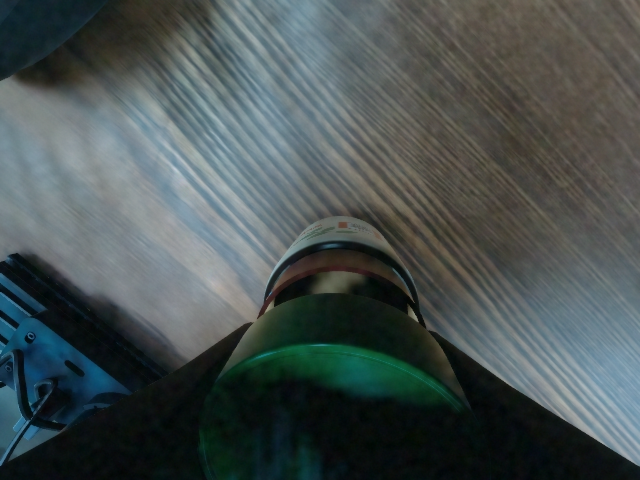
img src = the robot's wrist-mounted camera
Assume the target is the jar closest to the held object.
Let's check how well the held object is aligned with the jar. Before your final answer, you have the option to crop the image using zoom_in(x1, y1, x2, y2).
zoom_in(150, 130, 500, 480)
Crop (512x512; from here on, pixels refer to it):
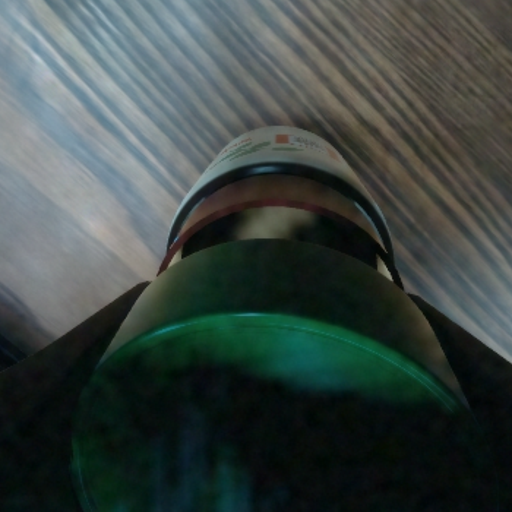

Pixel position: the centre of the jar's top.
(275, 318)

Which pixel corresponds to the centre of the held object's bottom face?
(274, 384)

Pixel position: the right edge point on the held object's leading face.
(444, 402)

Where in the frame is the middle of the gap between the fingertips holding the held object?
(274, 309)

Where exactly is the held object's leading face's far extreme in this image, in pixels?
(271, 501)

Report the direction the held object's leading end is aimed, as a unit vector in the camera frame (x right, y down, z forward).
[0.12, -0.26, 0.96]

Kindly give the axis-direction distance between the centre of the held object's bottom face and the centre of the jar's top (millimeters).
11.1 mm

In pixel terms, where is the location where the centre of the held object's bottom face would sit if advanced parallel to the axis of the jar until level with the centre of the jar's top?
(275, 345)

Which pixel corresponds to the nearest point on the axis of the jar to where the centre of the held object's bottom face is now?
(274, 355)

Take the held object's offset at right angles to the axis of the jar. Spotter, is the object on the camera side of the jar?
No

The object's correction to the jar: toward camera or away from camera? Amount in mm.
Toward camera, 7.4 mm.

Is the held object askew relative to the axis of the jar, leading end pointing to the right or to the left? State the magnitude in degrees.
Right, 2°

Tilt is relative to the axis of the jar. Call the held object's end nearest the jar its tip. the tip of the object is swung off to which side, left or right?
right
